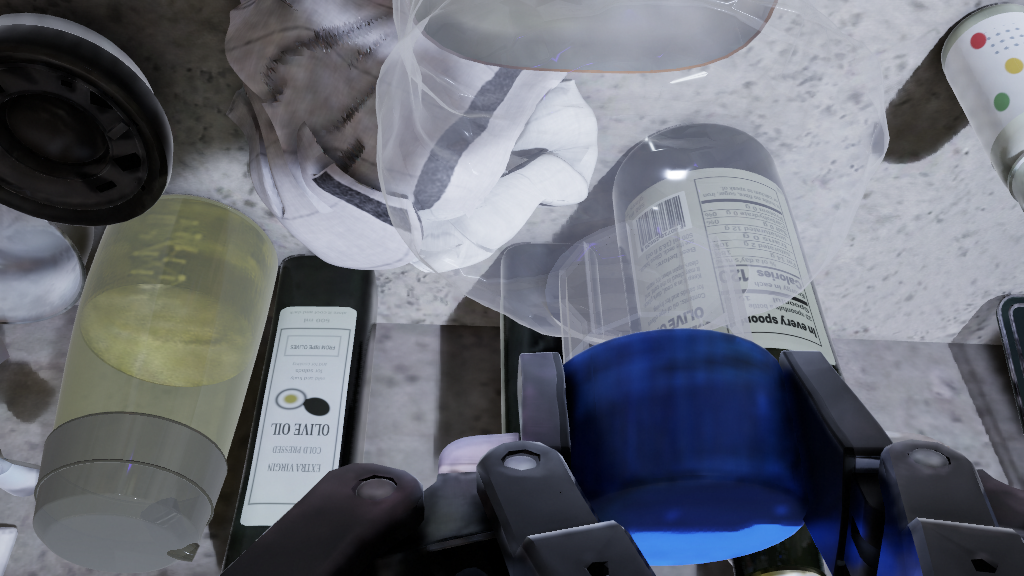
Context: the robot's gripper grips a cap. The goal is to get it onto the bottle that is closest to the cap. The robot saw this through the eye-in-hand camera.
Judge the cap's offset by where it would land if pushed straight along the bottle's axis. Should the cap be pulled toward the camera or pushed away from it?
pushed
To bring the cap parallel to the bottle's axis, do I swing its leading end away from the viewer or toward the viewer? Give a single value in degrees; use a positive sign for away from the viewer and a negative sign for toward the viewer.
7
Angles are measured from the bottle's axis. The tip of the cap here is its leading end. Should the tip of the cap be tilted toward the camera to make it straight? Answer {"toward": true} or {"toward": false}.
{"toward": false}
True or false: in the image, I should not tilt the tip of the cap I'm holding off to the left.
False
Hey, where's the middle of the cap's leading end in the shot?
[663, 386]
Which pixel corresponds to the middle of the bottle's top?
[658, 370]
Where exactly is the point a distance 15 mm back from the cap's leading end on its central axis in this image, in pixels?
[672, 463]
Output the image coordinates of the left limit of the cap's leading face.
[548, 398]
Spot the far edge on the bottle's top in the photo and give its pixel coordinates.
[666, 422]
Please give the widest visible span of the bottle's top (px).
192
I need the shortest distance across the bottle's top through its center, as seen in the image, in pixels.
110
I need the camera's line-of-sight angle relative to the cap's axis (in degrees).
62
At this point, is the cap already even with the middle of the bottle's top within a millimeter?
no
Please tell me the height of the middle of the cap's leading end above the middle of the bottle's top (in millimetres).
7
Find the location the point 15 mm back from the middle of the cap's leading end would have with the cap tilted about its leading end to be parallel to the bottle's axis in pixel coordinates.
[673, 459]
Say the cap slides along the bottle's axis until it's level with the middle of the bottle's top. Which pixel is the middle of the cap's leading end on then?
[658, 353]
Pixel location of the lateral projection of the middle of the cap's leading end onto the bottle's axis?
[663, 402]
